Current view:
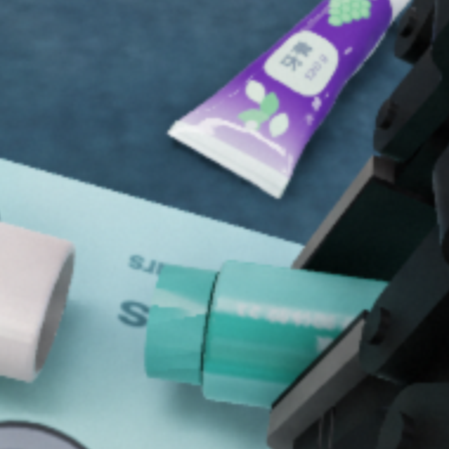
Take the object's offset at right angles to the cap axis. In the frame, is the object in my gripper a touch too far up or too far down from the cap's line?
up

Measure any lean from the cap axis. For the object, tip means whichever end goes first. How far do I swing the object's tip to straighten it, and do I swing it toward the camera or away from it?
10°, toward the camera

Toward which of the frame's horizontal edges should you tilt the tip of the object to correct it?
Toward the top edge

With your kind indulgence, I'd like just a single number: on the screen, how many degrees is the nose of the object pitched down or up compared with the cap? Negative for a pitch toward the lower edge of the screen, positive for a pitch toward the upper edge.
-7°
